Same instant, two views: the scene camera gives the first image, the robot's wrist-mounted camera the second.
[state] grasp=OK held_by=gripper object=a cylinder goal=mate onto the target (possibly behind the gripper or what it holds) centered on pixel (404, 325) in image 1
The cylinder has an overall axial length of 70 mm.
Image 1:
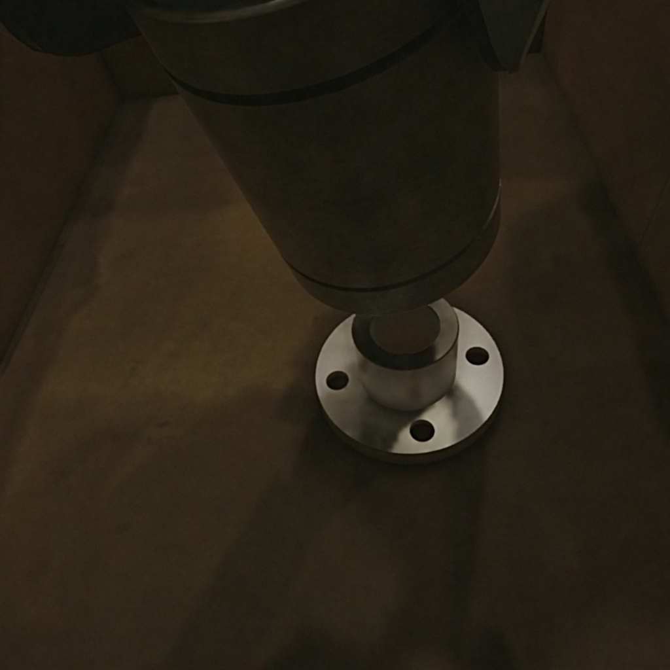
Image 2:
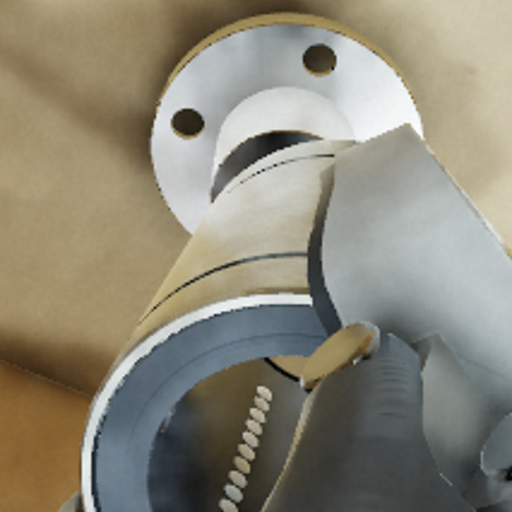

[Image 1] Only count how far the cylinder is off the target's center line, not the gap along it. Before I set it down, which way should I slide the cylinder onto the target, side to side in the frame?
Right
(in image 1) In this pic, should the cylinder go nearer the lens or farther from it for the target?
Nearer
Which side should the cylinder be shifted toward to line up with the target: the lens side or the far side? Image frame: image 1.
the lens side
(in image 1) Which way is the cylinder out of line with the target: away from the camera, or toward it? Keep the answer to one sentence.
It is out of line away from the camera.
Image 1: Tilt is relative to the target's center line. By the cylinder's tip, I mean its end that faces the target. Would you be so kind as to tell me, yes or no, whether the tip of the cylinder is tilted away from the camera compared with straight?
Yes
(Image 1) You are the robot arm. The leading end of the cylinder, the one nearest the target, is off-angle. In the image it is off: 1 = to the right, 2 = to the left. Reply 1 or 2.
1
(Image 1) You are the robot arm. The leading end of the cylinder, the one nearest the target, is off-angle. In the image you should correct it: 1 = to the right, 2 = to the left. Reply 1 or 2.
2
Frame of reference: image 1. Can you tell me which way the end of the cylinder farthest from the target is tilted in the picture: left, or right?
Left
